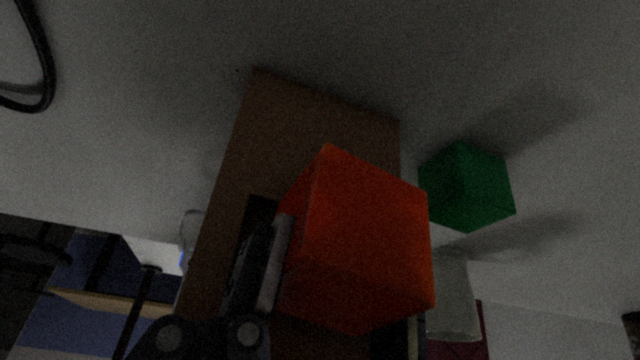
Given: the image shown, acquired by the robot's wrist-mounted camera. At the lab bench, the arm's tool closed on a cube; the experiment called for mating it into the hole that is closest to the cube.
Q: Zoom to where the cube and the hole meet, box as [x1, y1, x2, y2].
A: [170, 60, 470, 360]
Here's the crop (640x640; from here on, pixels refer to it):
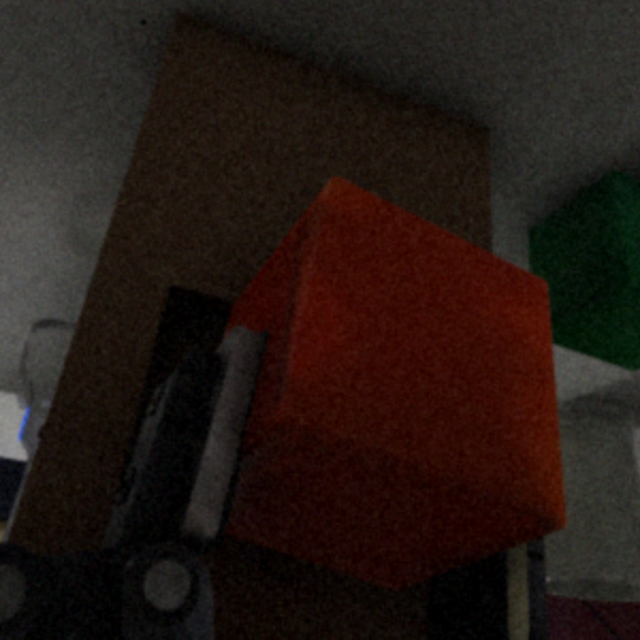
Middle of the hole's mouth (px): (254, 411)
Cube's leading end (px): (309, 439)
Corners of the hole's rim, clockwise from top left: (169, 283), (364, 337), (346, 551), (112, 506)
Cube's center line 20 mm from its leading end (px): (355, 403)
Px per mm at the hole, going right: 4.1
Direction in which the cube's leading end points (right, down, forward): [-0.46, 0.53, 0.71]
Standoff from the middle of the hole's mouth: 15.4 mm
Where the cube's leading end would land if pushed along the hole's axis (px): (286, 455)

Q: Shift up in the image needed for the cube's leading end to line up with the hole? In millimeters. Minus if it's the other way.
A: 9.5

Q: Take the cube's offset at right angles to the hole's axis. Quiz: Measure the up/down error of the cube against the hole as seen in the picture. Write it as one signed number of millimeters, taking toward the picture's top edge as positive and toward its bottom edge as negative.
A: -9.5 mm

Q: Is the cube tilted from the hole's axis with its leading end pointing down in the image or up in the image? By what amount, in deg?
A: Down, 7 degrees

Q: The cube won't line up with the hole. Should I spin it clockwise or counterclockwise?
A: Spin it 6° counterclockwise.

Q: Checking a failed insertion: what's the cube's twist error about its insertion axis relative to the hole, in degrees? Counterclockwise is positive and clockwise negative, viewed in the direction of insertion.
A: -6°

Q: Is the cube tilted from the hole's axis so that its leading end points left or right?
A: Left

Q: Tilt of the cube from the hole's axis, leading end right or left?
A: Left
